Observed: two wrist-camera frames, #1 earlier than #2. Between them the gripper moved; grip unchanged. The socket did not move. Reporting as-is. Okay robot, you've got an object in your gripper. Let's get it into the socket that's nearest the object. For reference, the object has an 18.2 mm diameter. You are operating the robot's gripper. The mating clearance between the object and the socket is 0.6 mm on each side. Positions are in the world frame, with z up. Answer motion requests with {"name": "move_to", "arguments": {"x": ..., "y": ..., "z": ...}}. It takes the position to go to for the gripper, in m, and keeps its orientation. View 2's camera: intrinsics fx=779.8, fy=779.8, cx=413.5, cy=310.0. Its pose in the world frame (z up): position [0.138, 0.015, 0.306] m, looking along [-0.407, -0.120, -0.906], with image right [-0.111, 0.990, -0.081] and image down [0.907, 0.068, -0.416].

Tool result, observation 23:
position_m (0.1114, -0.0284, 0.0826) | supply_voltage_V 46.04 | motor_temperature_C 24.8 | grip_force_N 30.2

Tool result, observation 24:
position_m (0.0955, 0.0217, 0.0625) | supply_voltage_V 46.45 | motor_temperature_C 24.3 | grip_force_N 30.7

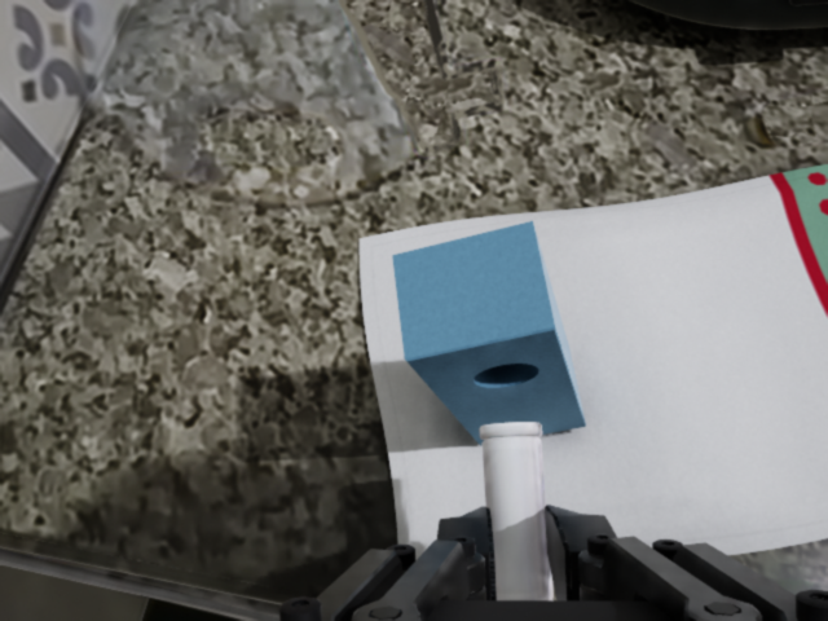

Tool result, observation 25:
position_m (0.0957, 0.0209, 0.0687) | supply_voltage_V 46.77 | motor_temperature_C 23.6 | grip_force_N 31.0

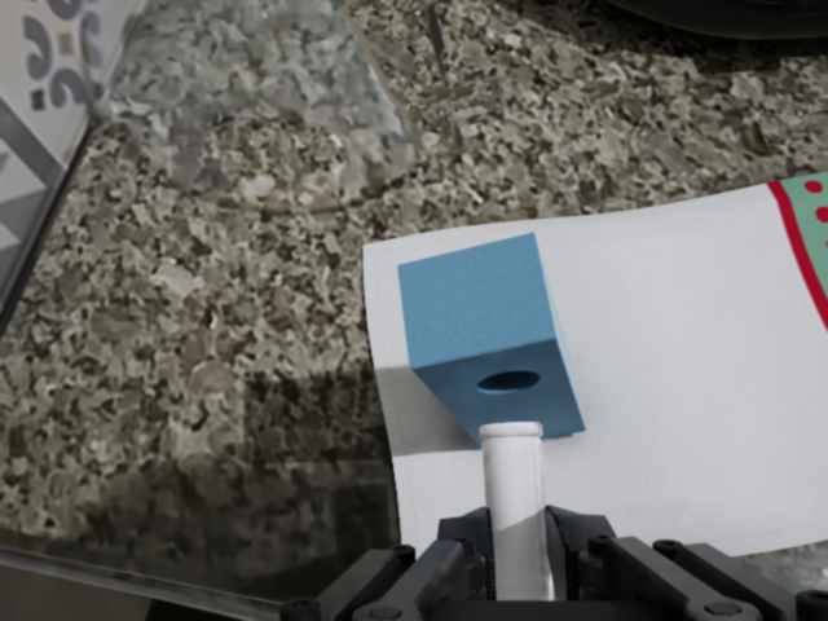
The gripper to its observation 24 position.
{"name": "move_to", "arguments": {"x": 0.0955, "y": 0.0217, "z": 0.0625}}
